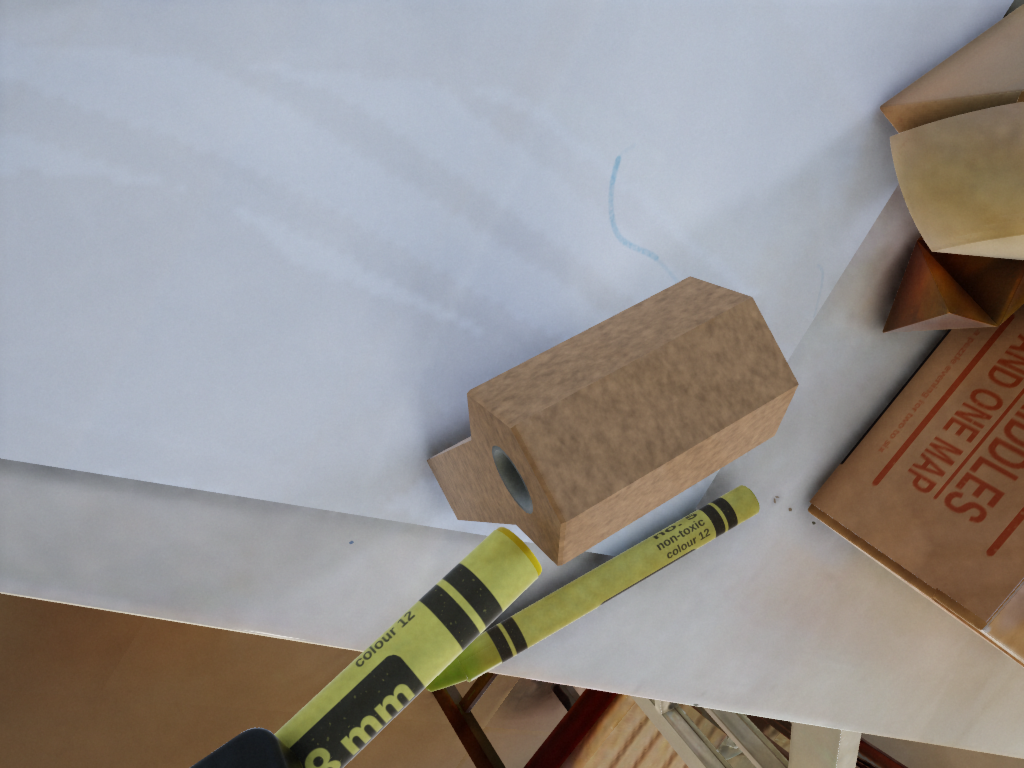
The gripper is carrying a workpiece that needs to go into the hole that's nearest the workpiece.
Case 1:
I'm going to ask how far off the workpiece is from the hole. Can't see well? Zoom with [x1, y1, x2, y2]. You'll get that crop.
[260, 358, 670, 768]
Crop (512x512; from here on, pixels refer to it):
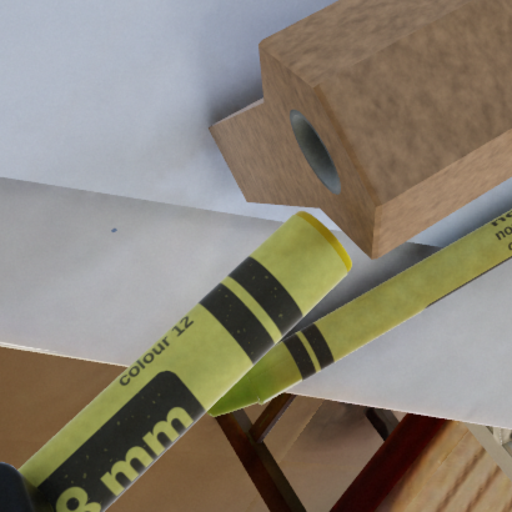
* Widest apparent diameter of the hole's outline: 84 px
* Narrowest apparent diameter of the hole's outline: 20 px
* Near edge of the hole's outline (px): [323, 145]
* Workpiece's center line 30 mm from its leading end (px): [92, 460]
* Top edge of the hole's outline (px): [294, 115]
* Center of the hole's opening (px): [314, 151]
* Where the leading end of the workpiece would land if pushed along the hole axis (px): [356, 220]
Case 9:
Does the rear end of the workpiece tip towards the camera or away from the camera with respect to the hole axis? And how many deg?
Towards, 1.3 deg
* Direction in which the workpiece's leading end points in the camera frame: [0.72, -0.61, 0.34]
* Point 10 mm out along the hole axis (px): [231, 199]
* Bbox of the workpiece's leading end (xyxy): [298, 208, 354, 268]
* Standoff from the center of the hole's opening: 0.4 cm
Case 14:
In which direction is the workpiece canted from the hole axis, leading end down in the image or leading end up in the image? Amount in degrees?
Up, 12.5 deg
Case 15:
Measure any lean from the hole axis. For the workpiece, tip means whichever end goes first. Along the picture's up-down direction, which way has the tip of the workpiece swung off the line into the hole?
Upward
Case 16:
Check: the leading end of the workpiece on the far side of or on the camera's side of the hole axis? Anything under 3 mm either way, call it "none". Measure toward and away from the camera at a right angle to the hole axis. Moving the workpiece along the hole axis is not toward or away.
none
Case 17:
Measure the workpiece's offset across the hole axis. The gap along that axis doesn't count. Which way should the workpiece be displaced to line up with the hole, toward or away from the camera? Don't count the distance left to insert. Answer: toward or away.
away
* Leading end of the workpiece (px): [326, 238]
